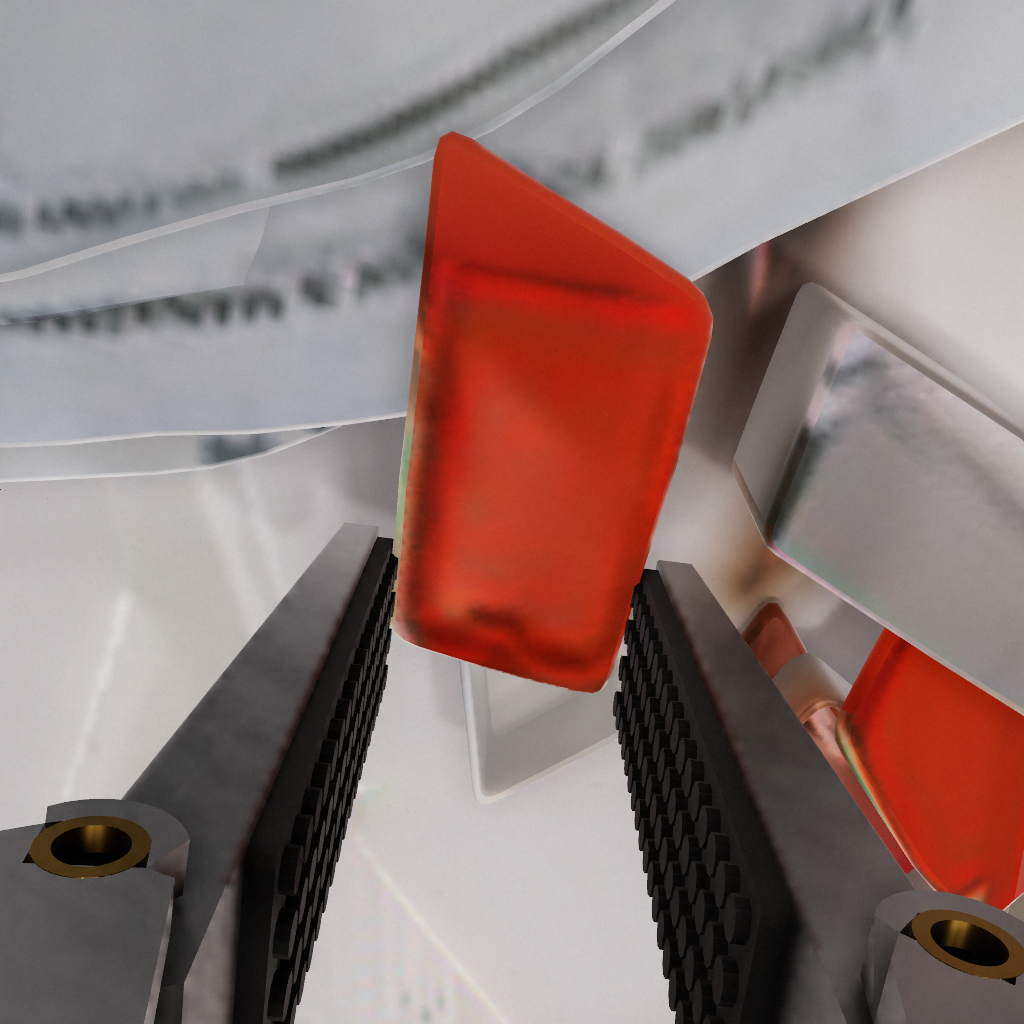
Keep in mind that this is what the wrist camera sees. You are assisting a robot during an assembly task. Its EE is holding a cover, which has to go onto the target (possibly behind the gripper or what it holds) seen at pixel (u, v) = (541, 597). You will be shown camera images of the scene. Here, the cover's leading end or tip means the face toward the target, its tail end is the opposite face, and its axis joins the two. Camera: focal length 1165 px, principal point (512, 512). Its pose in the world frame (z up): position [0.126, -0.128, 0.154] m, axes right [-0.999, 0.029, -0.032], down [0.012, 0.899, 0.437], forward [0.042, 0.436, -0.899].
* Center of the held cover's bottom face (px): (540, 441)
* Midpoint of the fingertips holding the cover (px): (508, 631)
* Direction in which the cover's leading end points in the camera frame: [0.03, -0.54, 0.84]
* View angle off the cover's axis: 29°
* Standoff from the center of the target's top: 12 mm
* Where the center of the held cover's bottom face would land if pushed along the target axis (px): (541, 404)

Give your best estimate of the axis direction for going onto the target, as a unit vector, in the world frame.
[0.00, 0.00, -1.00]

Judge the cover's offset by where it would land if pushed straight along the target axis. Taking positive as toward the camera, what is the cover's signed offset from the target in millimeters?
+28 mm

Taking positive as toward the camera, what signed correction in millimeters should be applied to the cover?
-28 mm

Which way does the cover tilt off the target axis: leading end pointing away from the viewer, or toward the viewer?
Toward

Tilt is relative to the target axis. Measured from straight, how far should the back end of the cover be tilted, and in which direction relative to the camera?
7°, toward the camera

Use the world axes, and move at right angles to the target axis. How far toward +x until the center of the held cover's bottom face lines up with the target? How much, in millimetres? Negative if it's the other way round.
0
